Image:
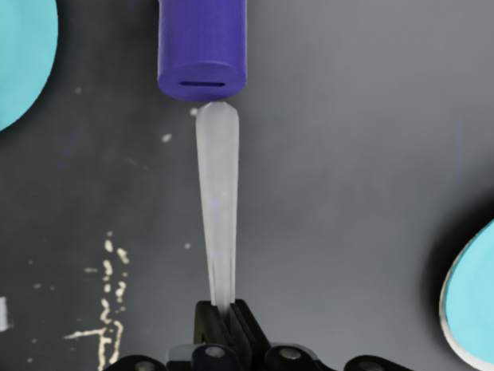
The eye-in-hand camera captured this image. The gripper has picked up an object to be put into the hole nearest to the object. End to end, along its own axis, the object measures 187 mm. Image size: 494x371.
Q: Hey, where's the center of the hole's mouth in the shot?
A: (201, 84)

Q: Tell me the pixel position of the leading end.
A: (216, 102)

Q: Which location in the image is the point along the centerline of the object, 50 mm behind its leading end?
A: (220, 235)

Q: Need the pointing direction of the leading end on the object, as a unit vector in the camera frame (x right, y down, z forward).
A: [0.01, -0.98, 0.19]

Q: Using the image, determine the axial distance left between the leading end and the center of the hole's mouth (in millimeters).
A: 3 mm

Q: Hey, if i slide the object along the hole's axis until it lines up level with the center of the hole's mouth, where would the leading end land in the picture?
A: (216, 95)

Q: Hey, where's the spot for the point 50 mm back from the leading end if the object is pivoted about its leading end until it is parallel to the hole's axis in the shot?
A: (216, 235)

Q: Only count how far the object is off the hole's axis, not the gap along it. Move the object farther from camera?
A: No

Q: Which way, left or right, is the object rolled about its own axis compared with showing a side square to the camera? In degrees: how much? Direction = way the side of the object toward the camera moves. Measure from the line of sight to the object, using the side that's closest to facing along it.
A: right, 11°

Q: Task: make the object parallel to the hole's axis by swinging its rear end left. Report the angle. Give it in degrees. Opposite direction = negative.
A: +2

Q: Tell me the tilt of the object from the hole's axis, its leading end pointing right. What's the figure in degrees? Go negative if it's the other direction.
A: -2
